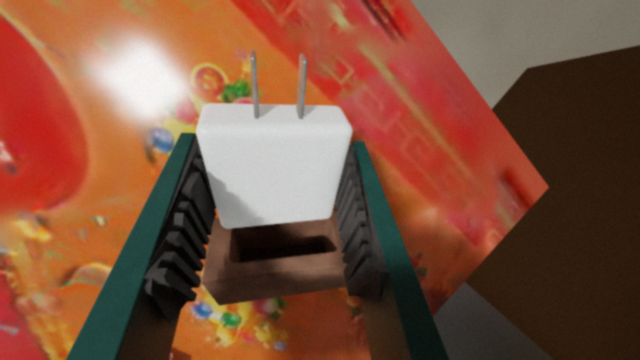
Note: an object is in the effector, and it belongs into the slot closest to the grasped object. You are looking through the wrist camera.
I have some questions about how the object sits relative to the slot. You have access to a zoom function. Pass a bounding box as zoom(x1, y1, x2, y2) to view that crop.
zoom(180, 0, 470, 290)
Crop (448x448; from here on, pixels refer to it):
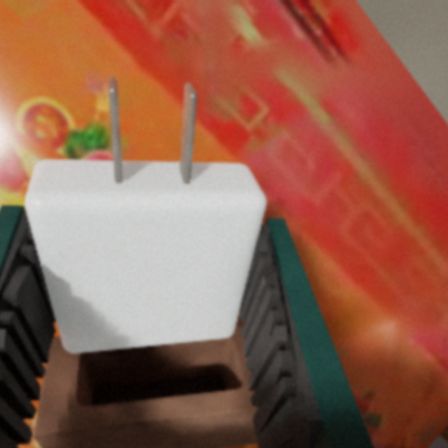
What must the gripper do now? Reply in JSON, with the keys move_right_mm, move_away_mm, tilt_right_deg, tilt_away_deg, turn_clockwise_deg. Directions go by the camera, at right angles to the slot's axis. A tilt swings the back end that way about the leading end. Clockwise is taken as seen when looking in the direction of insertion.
{"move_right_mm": 2.8, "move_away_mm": -8.2, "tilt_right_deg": -1, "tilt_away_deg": -5, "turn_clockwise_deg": 2}
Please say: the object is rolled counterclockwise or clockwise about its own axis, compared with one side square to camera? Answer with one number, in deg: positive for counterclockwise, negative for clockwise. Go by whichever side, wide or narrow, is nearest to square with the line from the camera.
5
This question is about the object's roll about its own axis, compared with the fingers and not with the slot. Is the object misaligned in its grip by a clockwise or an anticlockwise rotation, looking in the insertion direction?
Anticlockwise
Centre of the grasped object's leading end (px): (151, 326)
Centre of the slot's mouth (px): (162, 367)
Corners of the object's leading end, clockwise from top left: (70, 311), (220, 300), (233, 340), (66, 357)
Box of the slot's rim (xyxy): [74, 335, 246, 407]
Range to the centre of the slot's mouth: 10.6 cm
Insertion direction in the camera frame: [-0.12, 0.66, 0.74]
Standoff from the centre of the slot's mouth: 9 mm
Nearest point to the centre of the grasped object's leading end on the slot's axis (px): (162, 351)
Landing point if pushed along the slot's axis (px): (152, 343)
